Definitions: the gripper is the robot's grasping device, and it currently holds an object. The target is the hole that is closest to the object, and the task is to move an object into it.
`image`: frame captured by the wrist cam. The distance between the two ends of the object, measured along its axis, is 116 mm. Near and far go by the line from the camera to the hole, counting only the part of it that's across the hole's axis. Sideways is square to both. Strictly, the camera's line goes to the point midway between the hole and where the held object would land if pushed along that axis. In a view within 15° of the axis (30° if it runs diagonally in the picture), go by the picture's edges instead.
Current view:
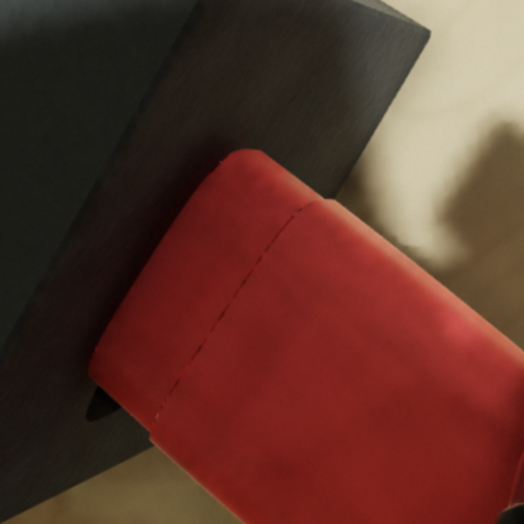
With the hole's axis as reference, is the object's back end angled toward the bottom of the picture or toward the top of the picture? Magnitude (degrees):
4° down
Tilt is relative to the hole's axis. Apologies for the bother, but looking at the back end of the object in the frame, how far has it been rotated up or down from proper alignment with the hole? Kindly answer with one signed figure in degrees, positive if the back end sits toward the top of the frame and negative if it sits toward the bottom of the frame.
-4°
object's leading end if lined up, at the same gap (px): (180, 315)
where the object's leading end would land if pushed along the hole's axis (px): (160, 251)
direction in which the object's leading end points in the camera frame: [-0.76, -0.57, 0.33]
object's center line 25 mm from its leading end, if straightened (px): (313, 360)
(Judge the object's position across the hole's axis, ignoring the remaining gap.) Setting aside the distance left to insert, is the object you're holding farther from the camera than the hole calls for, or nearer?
Nearer
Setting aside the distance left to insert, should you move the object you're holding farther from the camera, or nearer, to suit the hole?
Farther
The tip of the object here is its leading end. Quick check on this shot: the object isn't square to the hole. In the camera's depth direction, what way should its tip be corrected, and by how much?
Toward the camera, 2°
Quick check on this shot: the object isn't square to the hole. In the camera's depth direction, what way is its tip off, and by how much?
Away from the camera, 2°
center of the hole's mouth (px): (167, 305)
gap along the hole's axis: 0.26 cm
